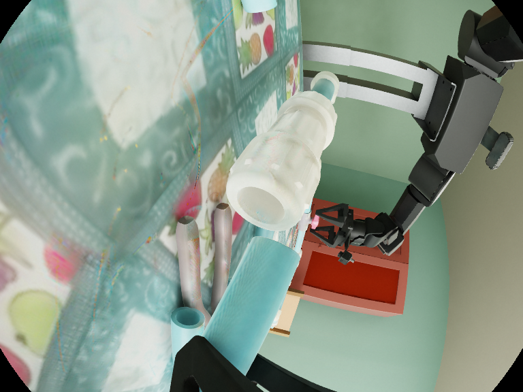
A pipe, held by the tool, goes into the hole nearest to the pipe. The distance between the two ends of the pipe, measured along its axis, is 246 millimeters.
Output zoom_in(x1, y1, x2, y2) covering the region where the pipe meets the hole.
zoom_in(120, 120, 390, 390)
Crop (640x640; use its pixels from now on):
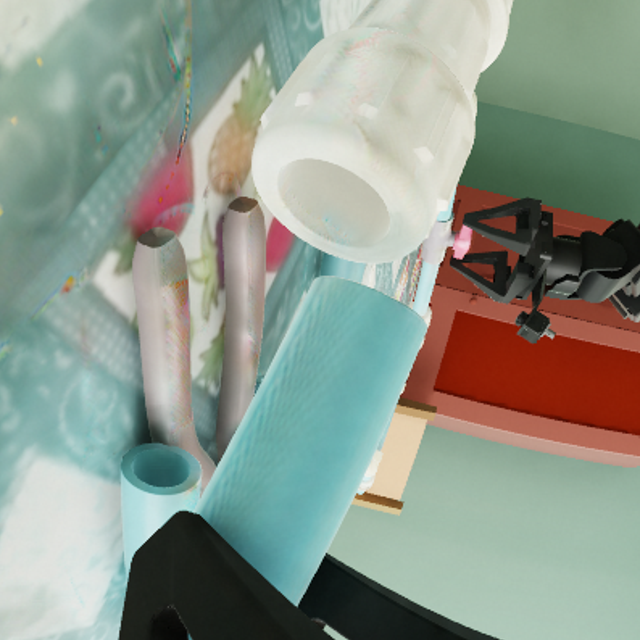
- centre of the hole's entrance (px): (331, 207)
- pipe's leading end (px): (372, 301)
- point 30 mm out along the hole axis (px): (249, 351)
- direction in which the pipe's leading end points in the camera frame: [0.42, -0.79, 0.45]
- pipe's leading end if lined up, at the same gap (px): (302, 258)
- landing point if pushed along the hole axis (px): (395, 248)

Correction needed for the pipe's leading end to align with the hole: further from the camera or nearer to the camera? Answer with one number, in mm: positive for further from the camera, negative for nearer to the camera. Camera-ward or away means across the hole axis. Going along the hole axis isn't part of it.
-2.6

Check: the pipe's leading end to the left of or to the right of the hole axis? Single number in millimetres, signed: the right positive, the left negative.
13.7

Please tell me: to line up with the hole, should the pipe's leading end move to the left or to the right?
left

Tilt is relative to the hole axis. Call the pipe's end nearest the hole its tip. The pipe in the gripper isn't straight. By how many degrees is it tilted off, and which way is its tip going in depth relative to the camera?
10.4°, tip toward the camera

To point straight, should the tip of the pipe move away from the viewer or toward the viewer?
away
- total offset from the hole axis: 13.9 mm
